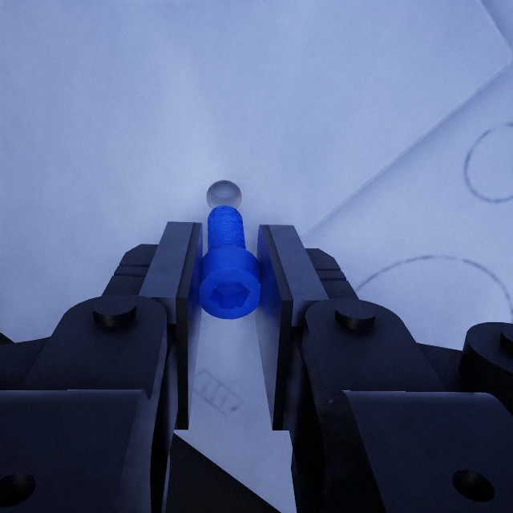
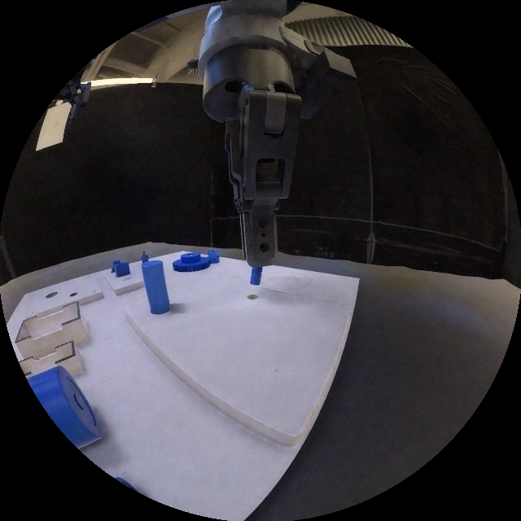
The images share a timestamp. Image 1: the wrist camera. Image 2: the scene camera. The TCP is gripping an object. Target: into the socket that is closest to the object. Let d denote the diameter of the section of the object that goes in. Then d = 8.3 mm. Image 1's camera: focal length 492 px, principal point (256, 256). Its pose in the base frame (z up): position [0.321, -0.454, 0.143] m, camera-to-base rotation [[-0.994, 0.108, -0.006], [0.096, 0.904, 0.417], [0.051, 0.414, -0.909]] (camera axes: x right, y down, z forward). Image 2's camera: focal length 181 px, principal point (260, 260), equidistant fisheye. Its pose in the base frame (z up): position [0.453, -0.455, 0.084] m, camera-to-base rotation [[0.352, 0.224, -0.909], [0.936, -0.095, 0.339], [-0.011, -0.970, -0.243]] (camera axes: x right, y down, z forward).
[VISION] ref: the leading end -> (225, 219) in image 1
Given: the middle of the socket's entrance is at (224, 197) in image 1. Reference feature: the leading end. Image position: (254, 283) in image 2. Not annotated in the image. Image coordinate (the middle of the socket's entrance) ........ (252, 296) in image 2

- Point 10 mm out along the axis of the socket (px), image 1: (223, 210)
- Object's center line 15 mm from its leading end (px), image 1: (227, 255)
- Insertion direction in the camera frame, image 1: [-0.05, -0.41, 0.91]
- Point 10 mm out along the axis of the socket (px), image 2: (252, 285)
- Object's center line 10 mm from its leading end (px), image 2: (256, 271)
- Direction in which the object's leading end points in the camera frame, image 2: [-0.16, 0.98, 0.15]
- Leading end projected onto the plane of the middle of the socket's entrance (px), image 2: (255, 296)
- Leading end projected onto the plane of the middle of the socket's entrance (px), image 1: (225, 205)

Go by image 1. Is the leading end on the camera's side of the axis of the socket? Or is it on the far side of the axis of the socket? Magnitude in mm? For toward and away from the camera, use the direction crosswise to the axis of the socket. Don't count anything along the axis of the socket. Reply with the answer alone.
2 mm to the far side

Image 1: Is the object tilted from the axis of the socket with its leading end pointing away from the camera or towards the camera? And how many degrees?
11° towards

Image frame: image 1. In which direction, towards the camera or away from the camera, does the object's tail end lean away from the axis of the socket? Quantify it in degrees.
11° away

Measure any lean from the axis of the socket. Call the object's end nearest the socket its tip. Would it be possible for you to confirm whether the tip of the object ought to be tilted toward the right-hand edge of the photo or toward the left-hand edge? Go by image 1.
It ought to be tilted toward the right-hand edge.
